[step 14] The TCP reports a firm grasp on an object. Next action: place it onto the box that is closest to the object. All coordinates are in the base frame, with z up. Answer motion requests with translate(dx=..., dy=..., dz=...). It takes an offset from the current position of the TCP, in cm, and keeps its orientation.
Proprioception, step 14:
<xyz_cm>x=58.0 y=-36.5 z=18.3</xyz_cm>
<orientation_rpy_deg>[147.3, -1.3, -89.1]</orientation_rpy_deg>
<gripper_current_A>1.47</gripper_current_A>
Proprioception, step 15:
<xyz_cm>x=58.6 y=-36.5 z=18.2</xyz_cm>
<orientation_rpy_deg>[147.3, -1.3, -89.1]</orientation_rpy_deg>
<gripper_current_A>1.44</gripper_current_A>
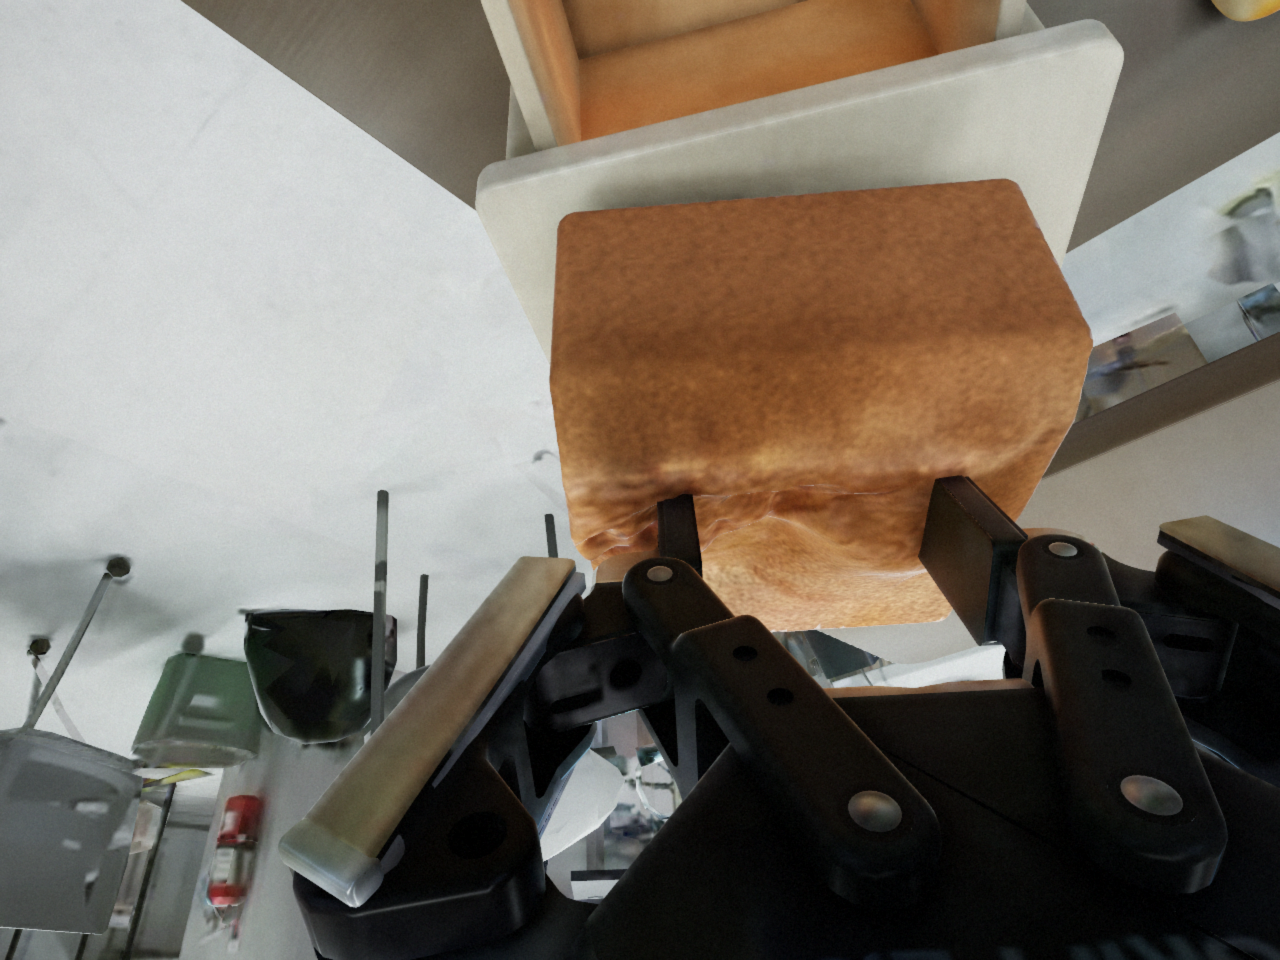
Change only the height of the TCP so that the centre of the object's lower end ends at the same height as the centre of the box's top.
translate(dx=0.0, dy=0.0, dz=-1.4)

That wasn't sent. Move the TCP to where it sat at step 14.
translate(dx=-0.6, dy=0.0, dz=0.1)
